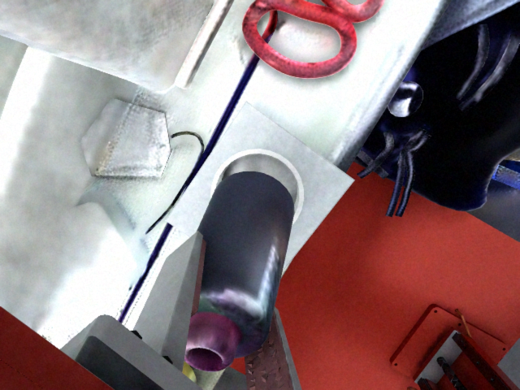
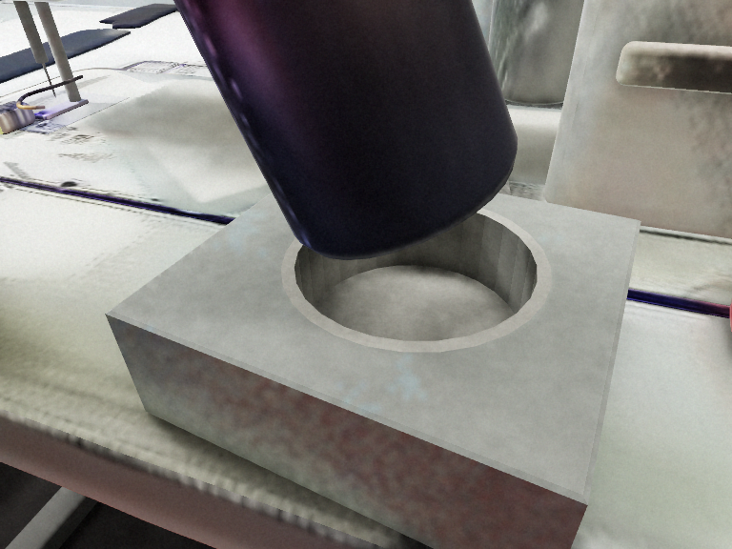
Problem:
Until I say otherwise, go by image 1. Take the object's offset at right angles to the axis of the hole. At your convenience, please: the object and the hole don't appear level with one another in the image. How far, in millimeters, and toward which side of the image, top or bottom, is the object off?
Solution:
Toward the bottom, 2.3 mm

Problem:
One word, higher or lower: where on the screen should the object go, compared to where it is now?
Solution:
higher

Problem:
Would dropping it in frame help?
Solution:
No

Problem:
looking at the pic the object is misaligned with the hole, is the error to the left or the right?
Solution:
to the left

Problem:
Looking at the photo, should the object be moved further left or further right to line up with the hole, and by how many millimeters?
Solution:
Further right, 1.1 mm

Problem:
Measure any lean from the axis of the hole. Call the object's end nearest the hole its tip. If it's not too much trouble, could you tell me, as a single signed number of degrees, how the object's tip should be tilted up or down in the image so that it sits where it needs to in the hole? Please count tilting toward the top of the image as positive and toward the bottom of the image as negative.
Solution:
-21°

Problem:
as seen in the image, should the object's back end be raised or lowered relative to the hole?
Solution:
it should be raised.

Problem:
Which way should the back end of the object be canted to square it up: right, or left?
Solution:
It should be canted right.

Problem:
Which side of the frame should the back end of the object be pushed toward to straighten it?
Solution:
Right
